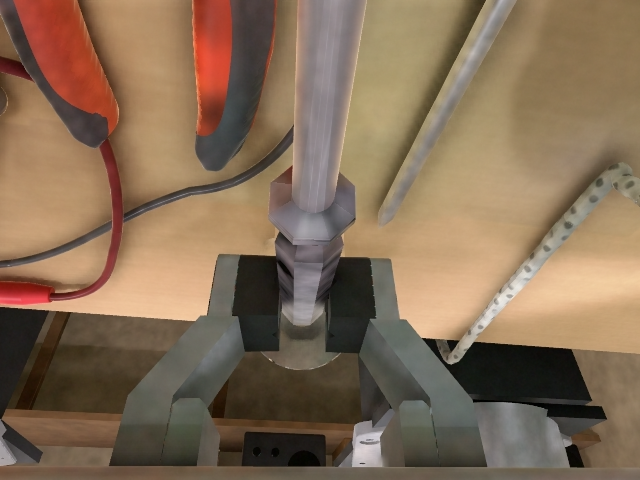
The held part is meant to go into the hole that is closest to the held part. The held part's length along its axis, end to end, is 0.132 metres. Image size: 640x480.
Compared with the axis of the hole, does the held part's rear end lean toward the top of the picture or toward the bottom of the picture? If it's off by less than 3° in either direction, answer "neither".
up
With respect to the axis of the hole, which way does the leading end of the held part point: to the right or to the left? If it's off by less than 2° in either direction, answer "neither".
neither
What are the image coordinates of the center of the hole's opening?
[302, 312]
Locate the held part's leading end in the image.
[302, 310]
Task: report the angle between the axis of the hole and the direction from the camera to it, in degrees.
5.2
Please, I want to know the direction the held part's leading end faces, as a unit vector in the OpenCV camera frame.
[-0.06, 0.36, 0.93]
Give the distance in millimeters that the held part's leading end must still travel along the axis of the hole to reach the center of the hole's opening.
Unclear when looking along the axis: probably 0 to 11 mm. A side view would help.
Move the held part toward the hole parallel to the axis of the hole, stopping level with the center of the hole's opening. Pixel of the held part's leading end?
[301, 311]
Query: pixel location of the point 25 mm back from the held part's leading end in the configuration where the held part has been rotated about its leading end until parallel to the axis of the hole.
[303, 300]
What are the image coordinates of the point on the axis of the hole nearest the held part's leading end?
[302, 311]
